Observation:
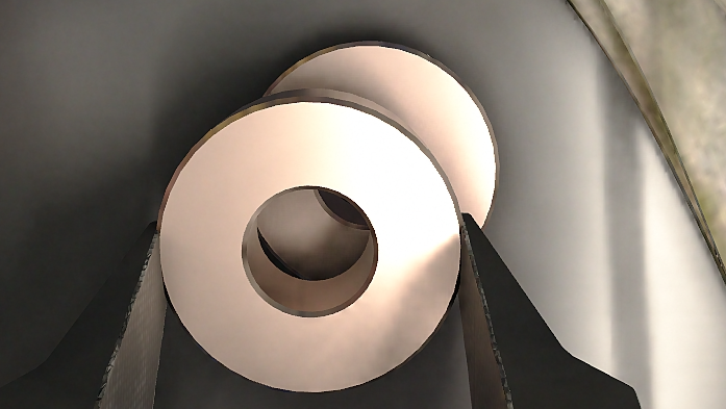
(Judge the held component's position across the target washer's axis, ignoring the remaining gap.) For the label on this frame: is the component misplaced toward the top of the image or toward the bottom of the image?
Bottom
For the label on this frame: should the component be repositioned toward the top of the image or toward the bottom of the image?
Top
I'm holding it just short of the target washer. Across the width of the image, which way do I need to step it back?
To the right.
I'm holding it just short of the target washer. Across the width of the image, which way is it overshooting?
To the left.
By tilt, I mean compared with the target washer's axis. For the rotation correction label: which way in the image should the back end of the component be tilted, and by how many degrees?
Left, 5°
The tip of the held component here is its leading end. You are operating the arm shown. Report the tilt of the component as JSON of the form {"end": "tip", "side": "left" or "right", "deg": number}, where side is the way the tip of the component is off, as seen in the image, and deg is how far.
{"end": "tip", "side": "left", "deg": 5}
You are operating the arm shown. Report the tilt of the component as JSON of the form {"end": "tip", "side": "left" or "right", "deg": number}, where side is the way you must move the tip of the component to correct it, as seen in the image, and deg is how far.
{"end": "tip", "side": "right", "deg": 5}
